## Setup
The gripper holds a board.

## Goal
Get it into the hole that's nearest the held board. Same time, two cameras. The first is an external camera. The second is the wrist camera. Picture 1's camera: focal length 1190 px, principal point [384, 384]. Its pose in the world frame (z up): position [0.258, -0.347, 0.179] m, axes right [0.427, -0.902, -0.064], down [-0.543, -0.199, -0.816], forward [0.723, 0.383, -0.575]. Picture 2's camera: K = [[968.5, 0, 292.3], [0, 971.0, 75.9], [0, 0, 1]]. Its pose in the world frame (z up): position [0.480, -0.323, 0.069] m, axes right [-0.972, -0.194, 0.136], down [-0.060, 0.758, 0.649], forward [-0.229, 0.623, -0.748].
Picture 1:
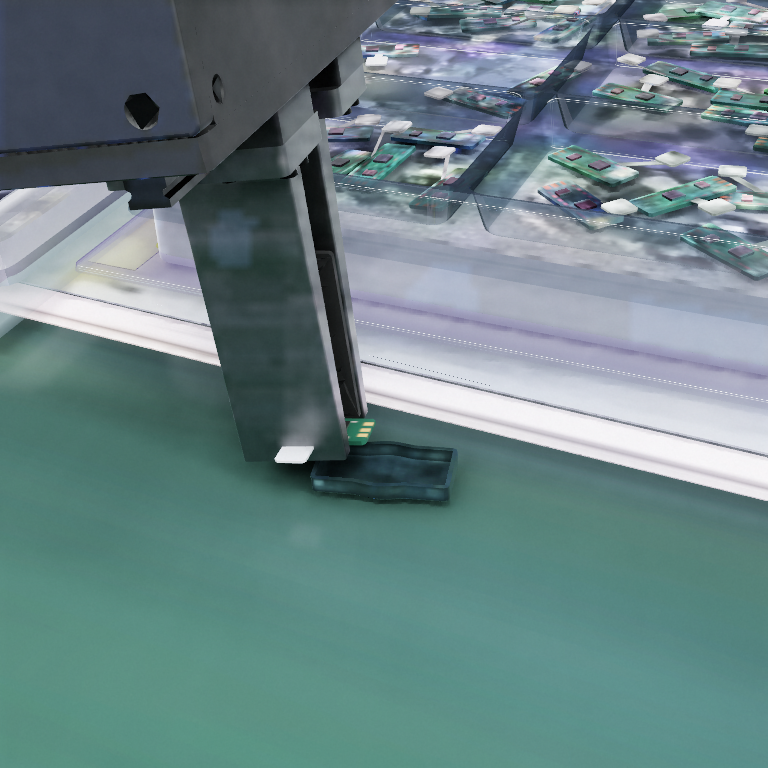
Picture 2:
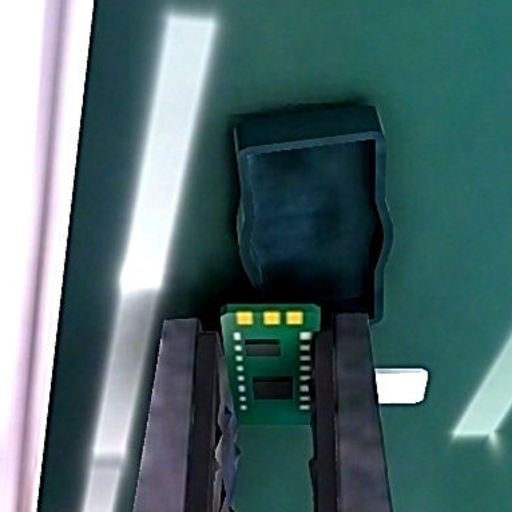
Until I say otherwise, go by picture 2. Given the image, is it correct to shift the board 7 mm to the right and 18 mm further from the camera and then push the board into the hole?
Not yet. That move goes the wrong way. Swing the board's back end 8° to the right and 5° nearer to the camera, pivoting on its leading end. Move the board 7 mm to the right and 18 mm nearer to the camera. Then guide it straight in.
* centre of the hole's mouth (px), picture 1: [384, 463]
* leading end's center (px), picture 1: [314, 433]
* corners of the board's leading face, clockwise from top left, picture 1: [267, 421], [376, 423], [365, 445], [252, 443]
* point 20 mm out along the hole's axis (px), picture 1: [378, 394]
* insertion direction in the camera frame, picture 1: [0.06, 0.82, 0.58]
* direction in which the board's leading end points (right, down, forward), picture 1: [0.13, 0.89, 0.44]
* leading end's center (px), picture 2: [272, 364]
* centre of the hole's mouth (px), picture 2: [316, 244]
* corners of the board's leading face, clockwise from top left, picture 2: [220, 303], [320, 302], [316, 415], [232, 416]
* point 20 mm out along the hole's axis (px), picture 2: [349, 408]
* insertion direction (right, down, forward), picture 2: [-0.14, -0.65, 0.75]
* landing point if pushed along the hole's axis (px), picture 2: [270, 347]
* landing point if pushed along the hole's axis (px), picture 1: [315, 441]

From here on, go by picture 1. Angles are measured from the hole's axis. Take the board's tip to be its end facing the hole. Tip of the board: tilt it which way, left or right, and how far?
3° to the left

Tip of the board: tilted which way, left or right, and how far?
3° to the right
